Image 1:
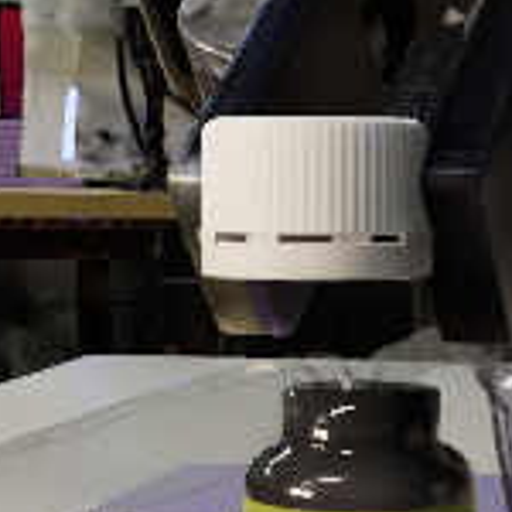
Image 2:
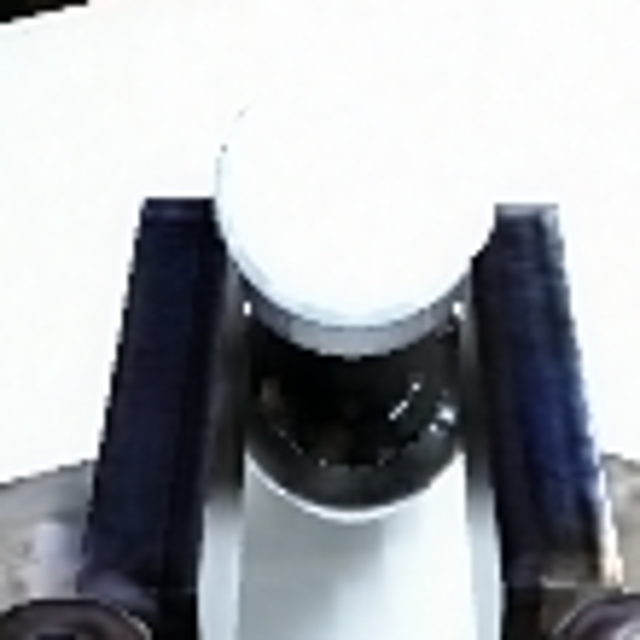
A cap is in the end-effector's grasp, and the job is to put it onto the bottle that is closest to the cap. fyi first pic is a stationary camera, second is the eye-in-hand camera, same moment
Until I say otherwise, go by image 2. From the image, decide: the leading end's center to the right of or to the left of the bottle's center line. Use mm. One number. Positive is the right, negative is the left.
0.0
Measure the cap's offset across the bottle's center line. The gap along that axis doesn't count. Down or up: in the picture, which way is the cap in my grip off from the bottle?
up
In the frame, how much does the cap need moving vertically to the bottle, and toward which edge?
10.7 mm, toward the bottom edge
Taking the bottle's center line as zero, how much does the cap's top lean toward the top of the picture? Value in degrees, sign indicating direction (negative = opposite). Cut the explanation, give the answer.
0.1
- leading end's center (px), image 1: x=317, y=274
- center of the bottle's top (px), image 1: x=361, y=388
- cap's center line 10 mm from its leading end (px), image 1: x=316, y=164
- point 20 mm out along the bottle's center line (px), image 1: x=361, y=185
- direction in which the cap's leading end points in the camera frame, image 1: [0.00, 0.97, 0.22]
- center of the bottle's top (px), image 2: x=352, y=371
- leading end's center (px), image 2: x=351, y=225
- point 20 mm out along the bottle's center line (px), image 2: x=352, y=344
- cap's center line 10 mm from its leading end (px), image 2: x=353, y=200
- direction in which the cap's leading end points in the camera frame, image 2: [-0.01, 0.26, 0.97]
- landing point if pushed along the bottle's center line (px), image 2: x=351, y=250
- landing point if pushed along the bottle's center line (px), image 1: x=318, y=400
